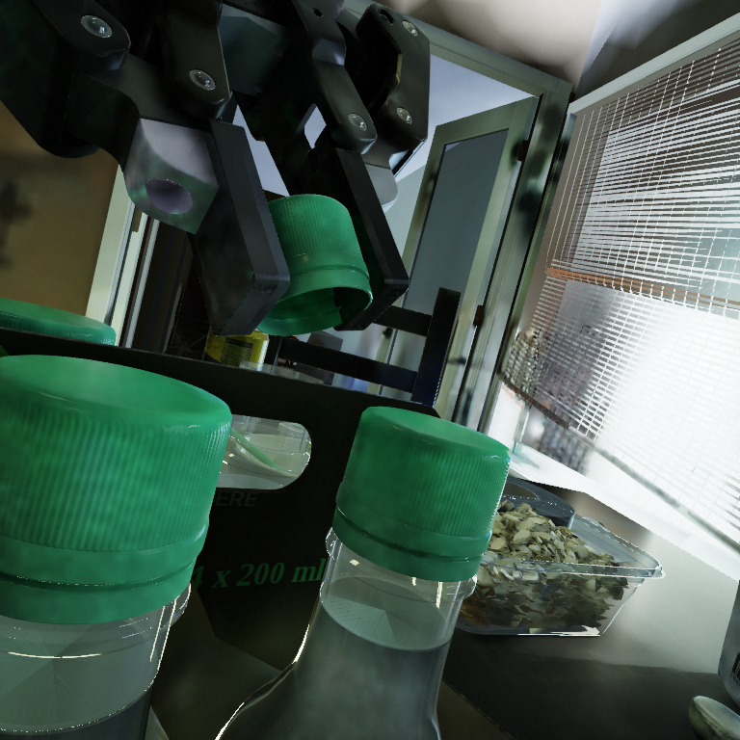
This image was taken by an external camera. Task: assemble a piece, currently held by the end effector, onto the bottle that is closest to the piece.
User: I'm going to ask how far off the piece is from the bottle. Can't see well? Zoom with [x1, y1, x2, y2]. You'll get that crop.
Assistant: [180, 140, 480, 440]
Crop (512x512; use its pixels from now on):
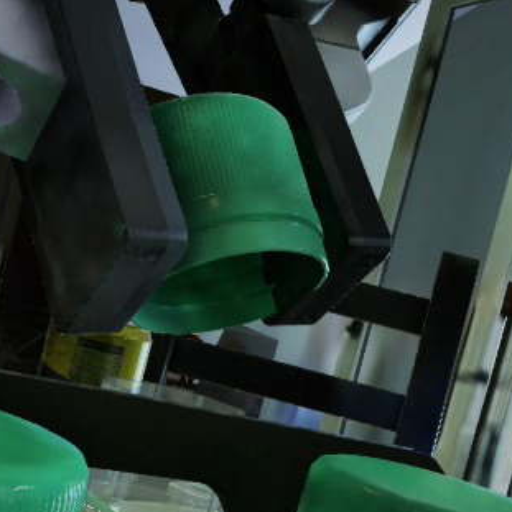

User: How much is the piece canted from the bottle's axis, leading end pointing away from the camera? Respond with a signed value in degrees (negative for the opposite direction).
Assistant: -24

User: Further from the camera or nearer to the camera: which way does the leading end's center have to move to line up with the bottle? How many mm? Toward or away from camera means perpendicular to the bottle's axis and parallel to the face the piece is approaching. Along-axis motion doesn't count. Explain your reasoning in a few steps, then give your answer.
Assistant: Leading end at (229, 295), bottle at (175, 396)
Gap along the axis ≈ 15.5 mm
Pushed straight on, it lands at (197, 416)
Its miss has a component of 13.8 px nearer to the camera
Scale that way ≈ 0.97 px/mm
Offset = 13.8 / 0.97 = 14.2 mm
Answer: Further, 14.2 mm

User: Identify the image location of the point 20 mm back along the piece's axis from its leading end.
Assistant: (192, 151)

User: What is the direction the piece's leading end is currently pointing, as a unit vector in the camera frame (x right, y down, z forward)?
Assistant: [0.26, 0.94, -0.23]

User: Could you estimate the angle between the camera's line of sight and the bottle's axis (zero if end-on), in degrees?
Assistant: 83°
